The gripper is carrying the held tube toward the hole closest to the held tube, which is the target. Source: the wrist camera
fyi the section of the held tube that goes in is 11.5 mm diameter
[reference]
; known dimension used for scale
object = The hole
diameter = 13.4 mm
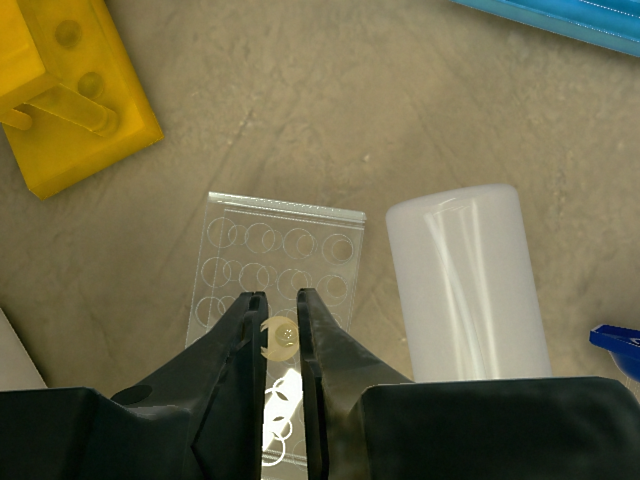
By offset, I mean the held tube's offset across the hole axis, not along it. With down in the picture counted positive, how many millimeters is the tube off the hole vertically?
1.8 mm
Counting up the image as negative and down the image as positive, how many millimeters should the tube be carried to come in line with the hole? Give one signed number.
-1.8 mm
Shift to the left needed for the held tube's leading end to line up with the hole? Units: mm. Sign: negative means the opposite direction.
3.7
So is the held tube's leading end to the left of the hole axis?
No
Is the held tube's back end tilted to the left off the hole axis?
No
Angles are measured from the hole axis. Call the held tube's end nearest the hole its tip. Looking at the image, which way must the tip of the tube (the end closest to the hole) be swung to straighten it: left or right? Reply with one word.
right
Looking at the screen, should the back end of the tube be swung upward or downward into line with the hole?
downward
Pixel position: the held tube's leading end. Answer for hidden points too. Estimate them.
(287, 335)
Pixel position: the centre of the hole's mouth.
(286, 324)
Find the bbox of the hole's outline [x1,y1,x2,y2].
[271, 309, 300, 340]
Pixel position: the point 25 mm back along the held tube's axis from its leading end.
(285, 335)
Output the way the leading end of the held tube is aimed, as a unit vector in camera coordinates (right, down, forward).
[-0.03, 0.18, 0.98]
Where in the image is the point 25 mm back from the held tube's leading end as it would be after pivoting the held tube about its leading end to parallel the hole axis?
(274, 345)
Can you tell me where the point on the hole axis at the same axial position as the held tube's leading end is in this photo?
(278, 330)
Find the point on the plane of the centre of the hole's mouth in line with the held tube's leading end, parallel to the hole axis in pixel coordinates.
(294, 329)
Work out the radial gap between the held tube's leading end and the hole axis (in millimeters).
4.1
